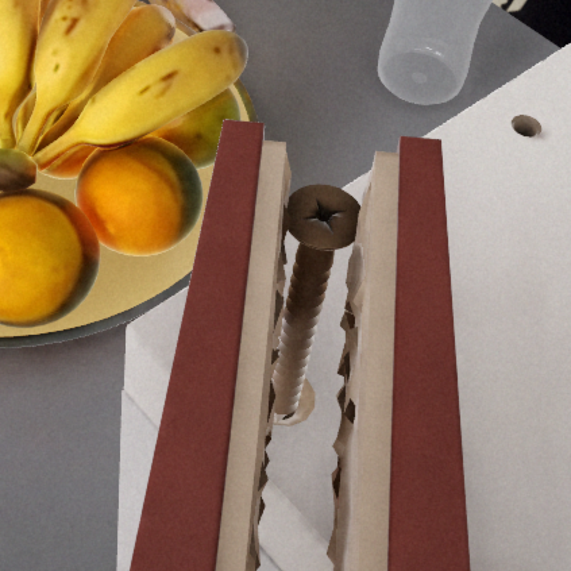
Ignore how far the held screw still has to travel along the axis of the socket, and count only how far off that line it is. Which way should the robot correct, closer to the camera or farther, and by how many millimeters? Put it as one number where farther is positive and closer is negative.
+6.2 mm

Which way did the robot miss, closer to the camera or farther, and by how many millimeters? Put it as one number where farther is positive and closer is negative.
-6.2 mm

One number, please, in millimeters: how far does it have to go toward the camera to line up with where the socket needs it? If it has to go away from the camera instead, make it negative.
-6.2 mm
